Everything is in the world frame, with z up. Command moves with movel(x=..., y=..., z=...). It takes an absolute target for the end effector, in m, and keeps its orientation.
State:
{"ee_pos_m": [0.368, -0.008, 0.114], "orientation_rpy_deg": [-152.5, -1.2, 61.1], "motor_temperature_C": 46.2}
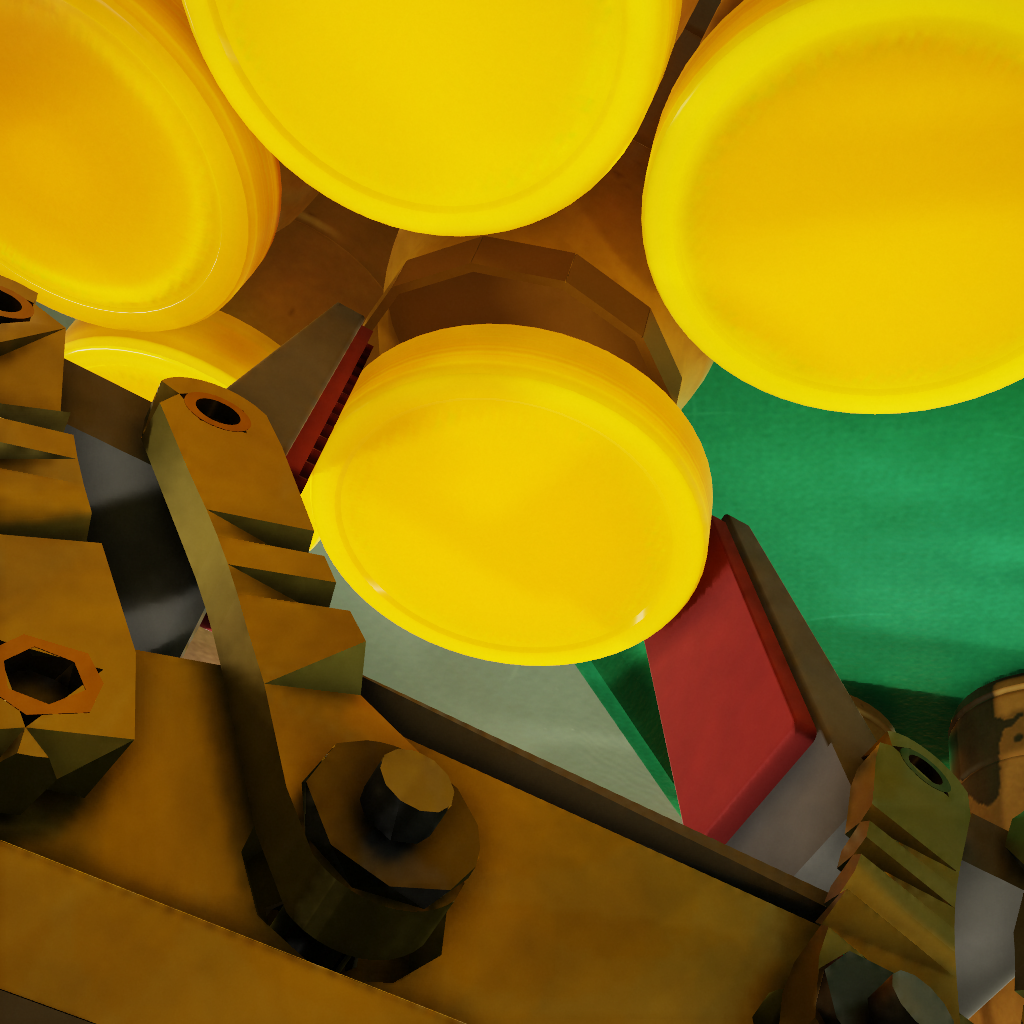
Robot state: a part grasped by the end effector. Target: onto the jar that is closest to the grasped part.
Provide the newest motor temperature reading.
46.2 C
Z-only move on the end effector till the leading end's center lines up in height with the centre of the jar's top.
movel(x=0.368, y=-0.008, z=0.100)
